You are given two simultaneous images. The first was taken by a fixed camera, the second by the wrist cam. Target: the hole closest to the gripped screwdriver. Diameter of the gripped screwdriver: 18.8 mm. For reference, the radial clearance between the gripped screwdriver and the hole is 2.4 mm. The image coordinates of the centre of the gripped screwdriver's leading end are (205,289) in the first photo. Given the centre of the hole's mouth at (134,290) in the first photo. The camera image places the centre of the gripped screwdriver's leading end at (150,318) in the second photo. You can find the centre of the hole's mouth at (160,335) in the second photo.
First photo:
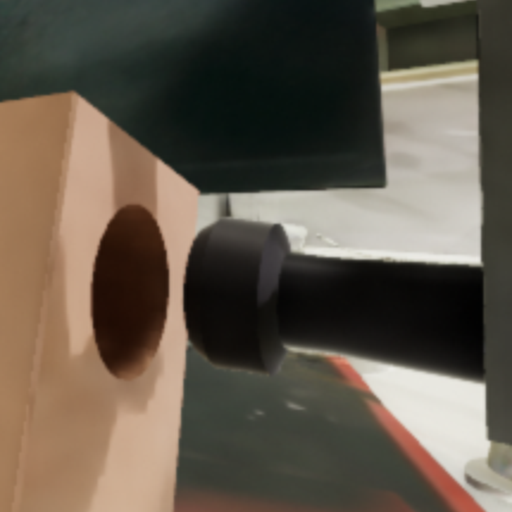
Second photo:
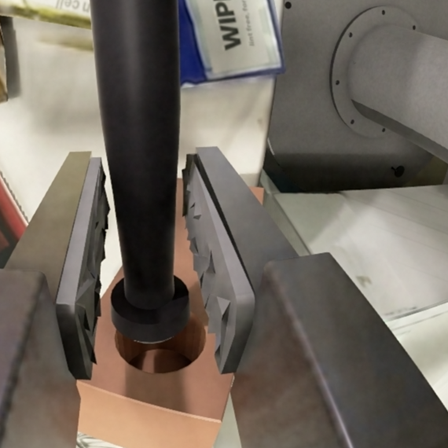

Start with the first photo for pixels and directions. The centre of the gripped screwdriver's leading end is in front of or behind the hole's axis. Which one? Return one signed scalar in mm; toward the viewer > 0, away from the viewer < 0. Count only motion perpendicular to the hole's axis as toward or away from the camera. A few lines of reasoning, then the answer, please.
The first photo: leading end at (205,289), hole at (134,290)
The second photo: leading end at (150,318), hole at (160,335)
Let g be the gap along the axis, d the offset away from the first photo's camera, and s the offset downward in the first photo
s ≈ -1.2 mm
In the first photo it looks 8.7 mm out along the axis: 0.91 g + 0.42 d = 8.7
In the second photo it looks -2.3 mm across the axis (right is positive): -0.98 d + 0.2 s = -2.3
Solving: g = 8.6 mm, d = 2.1 mm
Final answer: -2.1
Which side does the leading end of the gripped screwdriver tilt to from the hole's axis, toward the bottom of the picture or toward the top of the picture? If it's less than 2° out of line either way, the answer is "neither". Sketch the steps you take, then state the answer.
Leading end at (205,289)
20 mm back along its center line: (401,313)
If it were straight, that would be at (401,309)
The difference has a component of 4.1 px toward the bottom of the picture
At about 9.7 px/mm, that's 4.1 / 9.7 = 0.4 mm
Its tail end leans asin(0.4 / 20) = 1° that way, so its leading end points toward the top of the picture
Final answer: neither
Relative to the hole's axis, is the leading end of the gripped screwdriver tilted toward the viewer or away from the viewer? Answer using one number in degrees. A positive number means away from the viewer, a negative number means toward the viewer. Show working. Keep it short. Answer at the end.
If it were straight, the gripped screwdriver would be seen about 71° from end-on
It's seen about 72° from end-on
Its tail end leans 72 - 71 = 1° away from the viewer, so its leading end points toward the viewer
Final answer: -1
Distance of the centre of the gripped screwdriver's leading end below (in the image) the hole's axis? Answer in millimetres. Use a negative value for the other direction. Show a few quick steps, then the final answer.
Leading end at (205,289), hole at (134,290)
Gap along the axis ≈ 8.6 mm
Pushed straight in, it lands at (141,282)
Its miss has a component of 9.0 px toward the top of the picture
Scale that way ≈ 7.35 px/mm
Offset = 9.0 / 7.35 = 1.2 mm
Final answer: -1.2
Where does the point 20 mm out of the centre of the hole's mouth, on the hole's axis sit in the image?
(302,310)
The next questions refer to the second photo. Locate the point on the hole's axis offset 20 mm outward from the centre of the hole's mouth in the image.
(160,284)
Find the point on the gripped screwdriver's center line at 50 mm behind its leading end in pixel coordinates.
(140,119)
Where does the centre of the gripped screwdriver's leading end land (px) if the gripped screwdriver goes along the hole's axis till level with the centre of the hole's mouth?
(151,338)
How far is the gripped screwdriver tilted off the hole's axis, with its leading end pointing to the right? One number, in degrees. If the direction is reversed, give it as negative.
1
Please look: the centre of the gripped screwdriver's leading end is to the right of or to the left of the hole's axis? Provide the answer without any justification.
Left
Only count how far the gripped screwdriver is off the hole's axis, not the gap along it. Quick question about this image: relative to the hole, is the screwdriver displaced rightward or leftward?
It's displaced leftward.
